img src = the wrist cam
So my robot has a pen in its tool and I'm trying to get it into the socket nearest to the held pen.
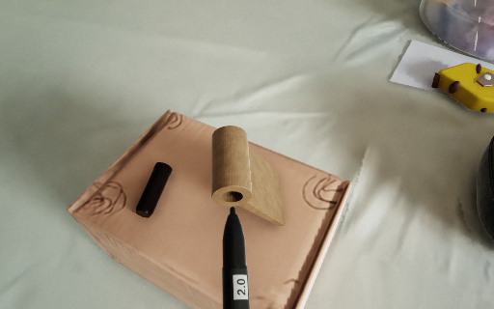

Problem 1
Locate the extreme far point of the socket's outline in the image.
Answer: [232, 202]
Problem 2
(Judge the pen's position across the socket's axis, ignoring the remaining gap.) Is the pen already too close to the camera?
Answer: Yes
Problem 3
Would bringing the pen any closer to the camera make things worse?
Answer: Yes
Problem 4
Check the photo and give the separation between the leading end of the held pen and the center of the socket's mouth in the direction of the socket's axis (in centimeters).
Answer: 1.1 cm
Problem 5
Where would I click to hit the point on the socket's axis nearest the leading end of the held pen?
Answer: [232, 211]
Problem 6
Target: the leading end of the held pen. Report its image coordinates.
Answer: [232, 205]
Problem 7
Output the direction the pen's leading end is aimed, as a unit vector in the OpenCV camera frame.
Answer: [-0.06, -0.88, 0.48]
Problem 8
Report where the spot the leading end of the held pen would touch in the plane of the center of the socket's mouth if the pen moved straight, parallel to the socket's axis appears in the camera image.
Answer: [231, 191]
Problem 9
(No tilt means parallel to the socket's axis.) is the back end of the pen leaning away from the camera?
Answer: yes
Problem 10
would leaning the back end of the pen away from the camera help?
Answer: no
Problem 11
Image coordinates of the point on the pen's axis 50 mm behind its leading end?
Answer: [235, 290]
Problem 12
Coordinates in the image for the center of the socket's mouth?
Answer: [232, 196]
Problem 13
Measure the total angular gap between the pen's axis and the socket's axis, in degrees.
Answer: 8°
